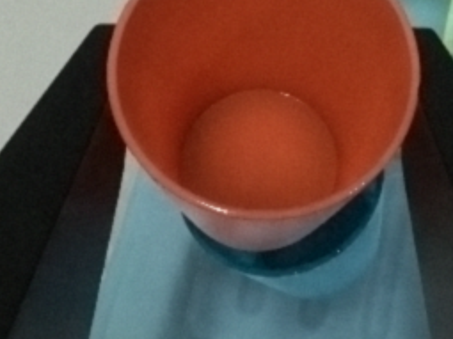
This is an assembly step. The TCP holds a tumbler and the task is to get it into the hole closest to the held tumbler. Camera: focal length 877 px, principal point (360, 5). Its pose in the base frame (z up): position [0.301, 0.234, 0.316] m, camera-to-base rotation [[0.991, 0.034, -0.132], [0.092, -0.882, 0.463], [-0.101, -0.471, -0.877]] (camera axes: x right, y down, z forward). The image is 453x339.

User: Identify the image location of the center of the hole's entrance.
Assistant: (279, 168)
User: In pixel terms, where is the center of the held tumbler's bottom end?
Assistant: (259, 166)
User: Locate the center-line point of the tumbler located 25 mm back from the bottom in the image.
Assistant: (262, 126)
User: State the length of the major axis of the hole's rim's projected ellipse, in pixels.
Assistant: 201 px
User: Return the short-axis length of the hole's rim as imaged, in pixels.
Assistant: 184 px
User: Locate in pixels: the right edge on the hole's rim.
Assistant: (378, 165)
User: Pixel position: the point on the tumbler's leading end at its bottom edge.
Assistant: (254, 252)
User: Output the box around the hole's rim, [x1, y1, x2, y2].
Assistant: [182, 77, 377, 269]
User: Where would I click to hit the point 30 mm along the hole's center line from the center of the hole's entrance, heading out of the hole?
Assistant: (245, 112)
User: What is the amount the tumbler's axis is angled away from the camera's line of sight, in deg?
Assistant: 15°
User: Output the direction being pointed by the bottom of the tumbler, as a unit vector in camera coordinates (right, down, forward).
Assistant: [-0.12, 0.42, 0.90]
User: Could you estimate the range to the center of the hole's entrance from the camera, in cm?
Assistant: 17.3 cm
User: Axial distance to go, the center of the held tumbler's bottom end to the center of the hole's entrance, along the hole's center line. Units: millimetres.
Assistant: 7.5 mm
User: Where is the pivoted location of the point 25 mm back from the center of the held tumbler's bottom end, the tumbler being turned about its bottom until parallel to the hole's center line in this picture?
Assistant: (227, 118)
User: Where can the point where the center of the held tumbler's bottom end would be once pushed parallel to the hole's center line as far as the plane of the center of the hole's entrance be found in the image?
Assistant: (267, 179)
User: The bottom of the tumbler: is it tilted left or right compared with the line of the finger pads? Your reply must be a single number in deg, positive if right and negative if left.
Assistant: -1
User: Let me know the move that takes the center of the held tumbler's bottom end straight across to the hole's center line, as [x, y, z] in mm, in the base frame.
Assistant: [2.0, 2.3, 0.0]
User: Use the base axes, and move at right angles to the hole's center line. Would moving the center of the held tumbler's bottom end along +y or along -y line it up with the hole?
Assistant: +y
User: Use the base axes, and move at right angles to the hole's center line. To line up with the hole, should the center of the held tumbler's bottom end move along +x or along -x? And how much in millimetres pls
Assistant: +x, 2.0 mm
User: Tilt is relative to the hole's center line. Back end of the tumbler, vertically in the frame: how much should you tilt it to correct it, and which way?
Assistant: 3°, up
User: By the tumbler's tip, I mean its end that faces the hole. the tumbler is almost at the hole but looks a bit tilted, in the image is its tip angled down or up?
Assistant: its tip is angled up.
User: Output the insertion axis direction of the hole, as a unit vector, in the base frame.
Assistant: [0.00, 0.00, -1.00]
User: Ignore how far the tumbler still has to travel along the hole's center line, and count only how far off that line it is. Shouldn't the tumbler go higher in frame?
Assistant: Yes
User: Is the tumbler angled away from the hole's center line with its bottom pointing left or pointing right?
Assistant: left
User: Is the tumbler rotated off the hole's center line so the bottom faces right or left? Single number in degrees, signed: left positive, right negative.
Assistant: +13
